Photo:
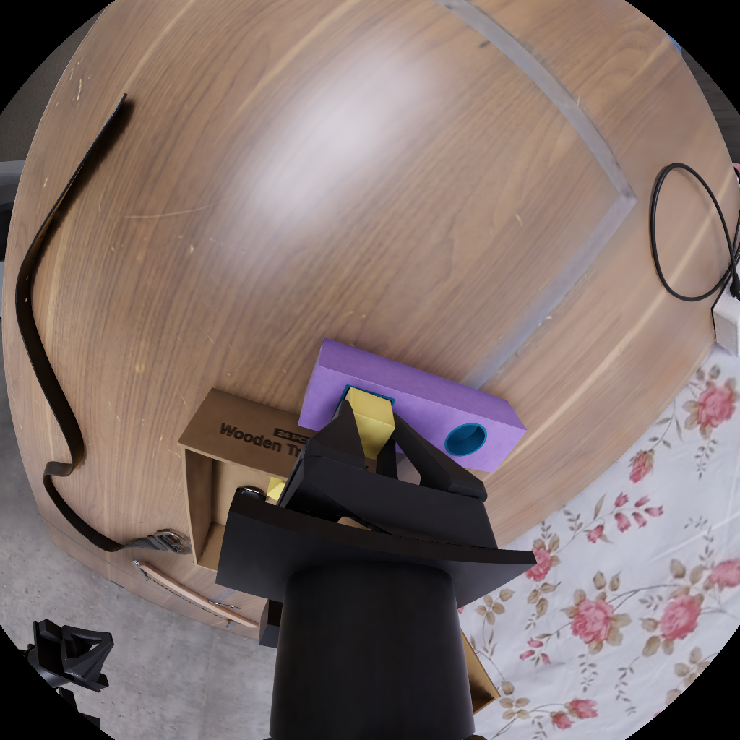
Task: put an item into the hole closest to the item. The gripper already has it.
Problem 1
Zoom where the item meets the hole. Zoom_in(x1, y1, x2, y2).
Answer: zoom_in(280, 370, 400, 490)
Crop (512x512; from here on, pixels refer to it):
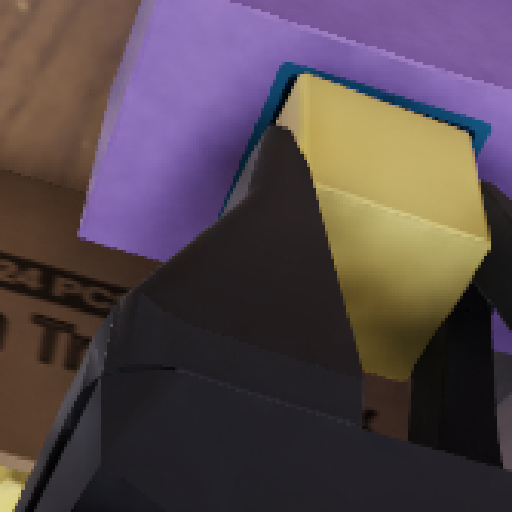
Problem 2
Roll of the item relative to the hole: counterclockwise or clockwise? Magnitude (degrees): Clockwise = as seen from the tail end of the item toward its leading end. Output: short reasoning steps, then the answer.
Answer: Across its leading end, its midline runs from (264, 141) to (431, 200)
Matched to the hole, that would run from (262, 146) to (433, 196)
So it's rolled about 4° clockwise
Final answer: Clockwise, 4 degrees
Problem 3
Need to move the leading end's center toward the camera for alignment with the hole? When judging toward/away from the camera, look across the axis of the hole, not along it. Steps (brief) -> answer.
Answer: Leading end at (349, 171), hole at (350, 179)
Gap along the axis ≈ 3.6 mm
Pushed straight in, it lands at (349, 156)
Its miss has a component of 22.5 px toward the camera
Scale that way ≈ 5.61 px/mm
Offset = 22.5 / 5.61 = 4.0 mm
Final answer: No
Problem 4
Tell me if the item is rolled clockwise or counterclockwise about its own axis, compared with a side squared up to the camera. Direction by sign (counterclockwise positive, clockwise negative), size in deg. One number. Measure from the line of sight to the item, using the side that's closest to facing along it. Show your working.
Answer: Across its leading end, its midline runs from (264, 141) to (431, 200)
Square to the camera, that would run from (258, 177) to (440, 166)
So it's rolled about 27° clockwise
Final answer: -27
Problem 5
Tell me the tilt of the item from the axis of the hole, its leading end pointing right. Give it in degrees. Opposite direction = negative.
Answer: -1
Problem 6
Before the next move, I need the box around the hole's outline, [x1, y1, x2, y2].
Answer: [227, 73, 478, 273]
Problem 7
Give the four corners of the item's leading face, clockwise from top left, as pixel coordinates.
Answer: (301, 68), (472, 131), (392, 264), (230, 210)
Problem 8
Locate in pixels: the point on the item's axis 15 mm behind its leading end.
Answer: (353, 238)
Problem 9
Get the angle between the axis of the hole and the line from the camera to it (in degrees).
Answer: 37 degrees
